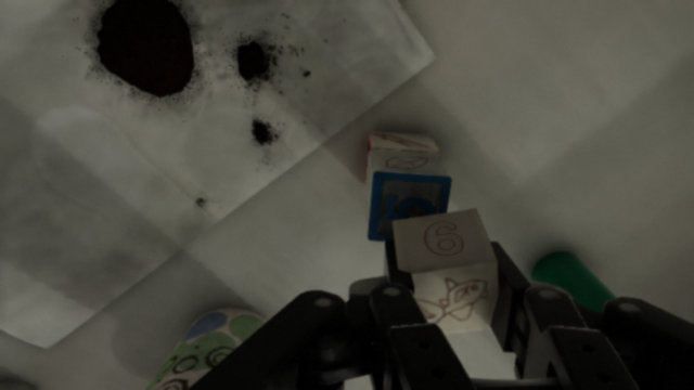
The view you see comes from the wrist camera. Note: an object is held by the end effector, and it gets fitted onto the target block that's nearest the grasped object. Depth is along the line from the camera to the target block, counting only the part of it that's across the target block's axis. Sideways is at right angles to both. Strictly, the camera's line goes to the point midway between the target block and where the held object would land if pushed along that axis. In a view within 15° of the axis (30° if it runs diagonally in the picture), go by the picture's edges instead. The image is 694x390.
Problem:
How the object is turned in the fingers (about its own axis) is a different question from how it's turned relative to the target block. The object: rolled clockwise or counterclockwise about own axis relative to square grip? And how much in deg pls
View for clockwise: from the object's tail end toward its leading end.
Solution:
Counterclockwise, 12 deg
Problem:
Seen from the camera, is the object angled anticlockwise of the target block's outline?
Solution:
Yes
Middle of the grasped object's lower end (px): (437, 245)
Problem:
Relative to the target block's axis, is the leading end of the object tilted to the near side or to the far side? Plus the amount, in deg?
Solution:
Near side, 8 deg
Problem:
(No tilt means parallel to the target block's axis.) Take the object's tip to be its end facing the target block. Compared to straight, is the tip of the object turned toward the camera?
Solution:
Yes
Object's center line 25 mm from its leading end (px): (448, 292)
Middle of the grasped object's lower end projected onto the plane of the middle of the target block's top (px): (432, 233)
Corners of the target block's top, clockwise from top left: (373, 171), (453, 176), (441, 245), (366, 241)
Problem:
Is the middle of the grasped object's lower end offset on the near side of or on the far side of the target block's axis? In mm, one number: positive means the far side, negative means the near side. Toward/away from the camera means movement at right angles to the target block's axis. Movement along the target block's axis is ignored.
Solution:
13.2
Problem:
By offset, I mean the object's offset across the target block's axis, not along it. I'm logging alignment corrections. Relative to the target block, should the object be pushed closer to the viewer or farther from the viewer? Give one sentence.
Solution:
It should be pushed closer to the viewer.
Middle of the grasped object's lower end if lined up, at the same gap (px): (411, 220)
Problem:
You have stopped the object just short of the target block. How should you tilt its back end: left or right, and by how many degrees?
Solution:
Right, 4°
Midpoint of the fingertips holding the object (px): (438, 265)
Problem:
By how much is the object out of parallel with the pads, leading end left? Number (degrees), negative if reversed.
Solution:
0
